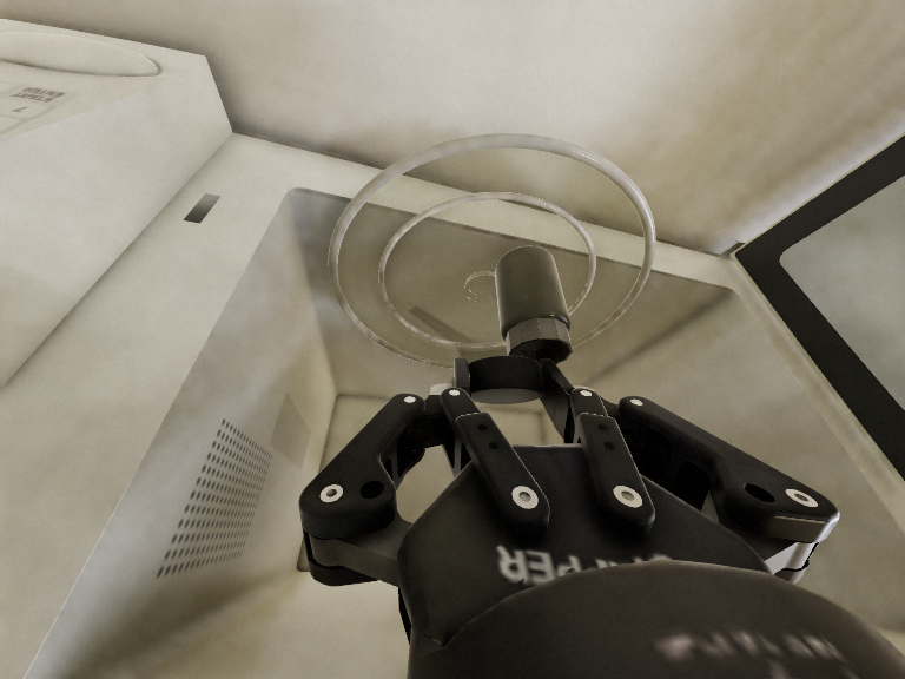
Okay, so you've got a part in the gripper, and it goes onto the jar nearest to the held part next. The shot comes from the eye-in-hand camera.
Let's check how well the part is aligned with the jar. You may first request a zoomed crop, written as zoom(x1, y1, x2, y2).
zoom(380, 270, 630, 520)
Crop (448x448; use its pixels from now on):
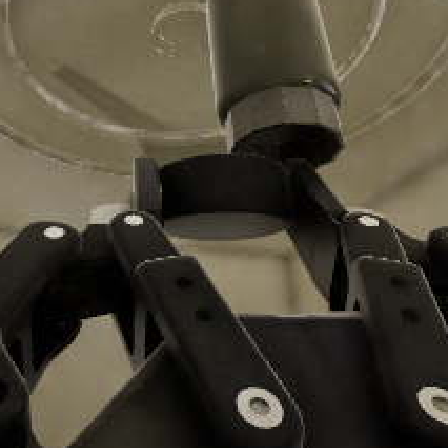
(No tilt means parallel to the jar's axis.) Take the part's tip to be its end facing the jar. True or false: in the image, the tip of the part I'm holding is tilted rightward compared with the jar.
True
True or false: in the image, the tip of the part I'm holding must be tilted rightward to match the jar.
False
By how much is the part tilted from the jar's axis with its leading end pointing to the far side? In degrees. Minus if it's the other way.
-9
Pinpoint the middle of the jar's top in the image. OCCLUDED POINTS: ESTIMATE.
[285, 152]
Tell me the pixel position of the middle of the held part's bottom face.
[218, 174]
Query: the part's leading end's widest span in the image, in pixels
136 px
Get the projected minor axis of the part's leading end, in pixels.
42 px
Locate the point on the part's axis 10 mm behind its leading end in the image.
[220, 205]
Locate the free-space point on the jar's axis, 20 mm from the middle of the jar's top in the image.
[296, 208]
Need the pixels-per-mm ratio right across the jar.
3.2
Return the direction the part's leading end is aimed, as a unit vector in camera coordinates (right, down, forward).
[0.01, -0.92, 0.40]
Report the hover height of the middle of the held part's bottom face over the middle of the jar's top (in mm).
8 mm
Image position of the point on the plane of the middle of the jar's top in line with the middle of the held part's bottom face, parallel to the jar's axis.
[216, 152]
